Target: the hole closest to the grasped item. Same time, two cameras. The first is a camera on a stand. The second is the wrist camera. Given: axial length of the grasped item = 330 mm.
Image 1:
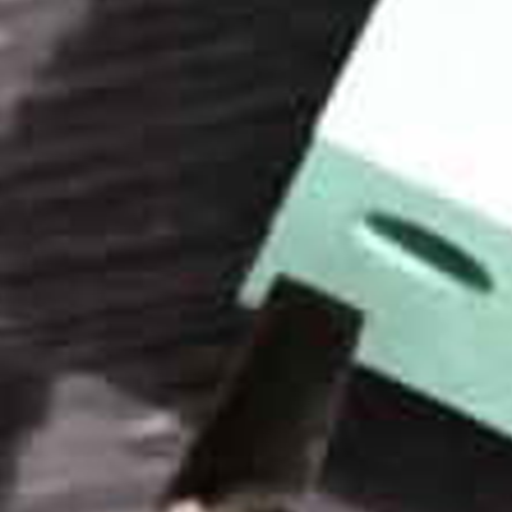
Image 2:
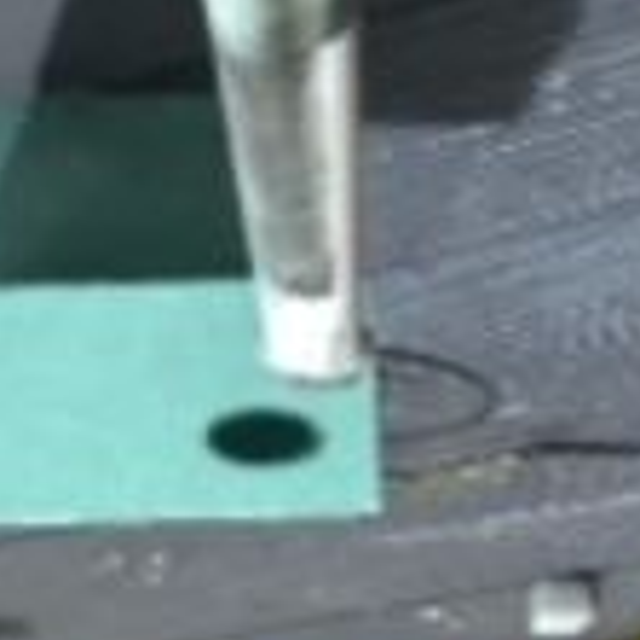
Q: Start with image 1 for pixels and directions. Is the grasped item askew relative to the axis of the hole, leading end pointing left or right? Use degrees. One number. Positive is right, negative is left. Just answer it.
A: -3

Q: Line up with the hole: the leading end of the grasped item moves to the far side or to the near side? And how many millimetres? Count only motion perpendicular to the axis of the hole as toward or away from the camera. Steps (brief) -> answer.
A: Leading end at [321, 293], hole at [421, 253]
Gap along the axis ≈ 3.0 mm
Pushed straight in, it lands at [338, 259]
Its miss has a component of 41.7 px to the far side
Scale that way ≈ 10.34 px/mm
Offset = 41.7 / 10.34 = 4.0 mm
Final answer: Near side, 4.0 mm

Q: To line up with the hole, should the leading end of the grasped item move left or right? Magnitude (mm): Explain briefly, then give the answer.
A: Leading end at [321, 293], hole at [421, 253]
Gap along the axis ≈ 3.0 mm
Pushed straight in, it lands at [338, 259]
Its miss has a component of 71.6 px left
Scale that way ≈ 16.47 px/mm
Offset = 71.6 / 16.47 = 4.3 mm
Final answer: Right, 4.3 mm

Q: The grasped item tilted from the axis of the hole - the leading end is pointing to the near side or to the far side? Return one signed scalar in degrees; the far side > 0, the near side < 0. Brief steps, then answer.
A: If it were straight, the grasped item would be seen about 52° from end-on
It's seen about 58° from end-on
Its back end leans 58 - 52 = 6° to the far side, so its leading end points to the near side
Final answer: -6
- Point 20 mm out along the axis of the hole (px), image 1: [306, 492]
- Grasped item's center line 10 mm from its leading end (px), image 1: [268, 424]
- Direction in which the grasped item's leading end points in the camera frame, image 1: [0.33, -0.77, 0.55]
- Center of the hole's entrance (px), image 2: [265, 437]
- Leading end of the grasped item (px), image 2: [319, 383]
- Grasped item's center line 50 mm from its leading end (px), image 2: [311, 302]
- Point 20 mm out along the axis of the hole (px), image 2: [275, 439]
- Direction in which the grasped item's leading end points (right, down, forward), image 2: [0.06, 0.31, 0.95]
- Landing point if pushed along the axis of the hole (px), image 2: [317, 383]

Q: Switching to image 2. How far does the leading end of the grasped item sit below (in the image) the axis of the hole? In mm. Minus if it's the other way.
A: -4.2

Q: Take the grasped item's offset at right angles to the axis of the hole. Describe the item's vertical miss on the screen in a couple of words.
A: Too far up
